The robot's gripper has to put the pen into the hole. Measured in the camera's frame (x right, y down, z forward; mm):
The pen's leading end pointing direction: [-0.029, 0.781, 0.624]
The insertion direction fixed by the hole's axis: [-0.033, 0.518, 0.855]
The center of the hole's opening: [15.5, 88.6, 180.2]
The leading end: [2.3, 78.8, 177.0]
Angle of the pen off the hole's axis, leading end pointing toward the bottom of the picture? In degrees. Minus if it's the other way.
20
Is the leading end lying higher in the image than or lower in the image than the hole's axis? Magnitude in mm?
Higher, 6.7 mm
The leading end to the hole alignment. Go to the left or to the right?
Right
